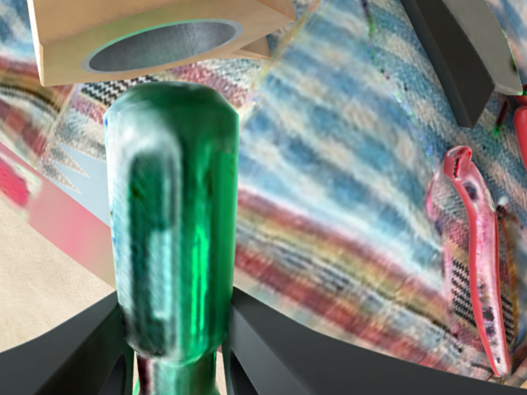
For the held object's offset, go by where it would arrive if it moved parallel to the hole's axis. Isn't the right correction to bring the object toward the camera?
No
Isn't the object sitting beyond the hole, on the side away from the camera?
No
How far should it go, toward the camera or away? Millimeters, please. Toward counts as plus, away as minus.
-1.5 mm
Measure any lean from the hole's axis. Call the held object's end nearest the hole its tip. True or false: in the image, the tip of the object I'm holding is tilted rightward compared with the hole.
True
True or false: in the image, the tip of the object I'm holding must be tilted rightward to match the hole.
False
